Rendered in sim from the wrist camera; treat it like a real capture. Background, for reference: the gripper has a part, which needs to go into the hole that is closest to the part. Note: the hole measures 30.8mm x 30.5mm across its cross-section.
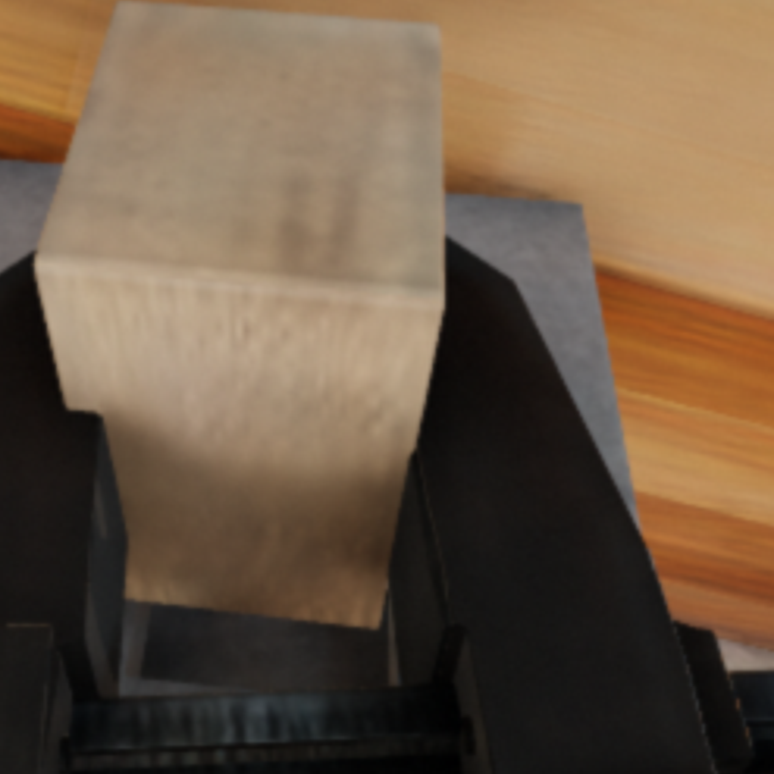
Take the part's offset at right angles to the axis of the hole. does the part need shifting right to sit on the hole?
yes

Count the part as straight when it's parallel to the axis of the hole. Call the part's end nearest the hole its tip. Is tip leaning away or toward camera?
away

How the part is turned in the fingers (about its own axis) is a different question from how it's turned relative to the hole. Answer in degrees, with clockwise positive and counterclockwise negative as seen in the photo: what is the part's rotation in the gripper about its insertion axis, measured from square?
+9°

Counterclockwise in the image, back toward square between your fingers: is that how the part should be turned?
Yes

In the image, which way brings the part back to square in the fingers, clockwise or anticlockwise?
anticlockwise

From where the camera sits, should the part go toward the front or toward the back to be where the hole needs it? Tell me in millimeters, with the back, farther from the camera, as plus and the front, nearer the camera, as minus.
-2.0 mm

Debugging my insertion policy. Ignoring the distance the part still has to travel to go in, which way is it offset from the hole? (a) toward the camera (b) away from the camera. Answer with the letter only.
b

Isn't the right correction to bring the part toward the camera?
Yes
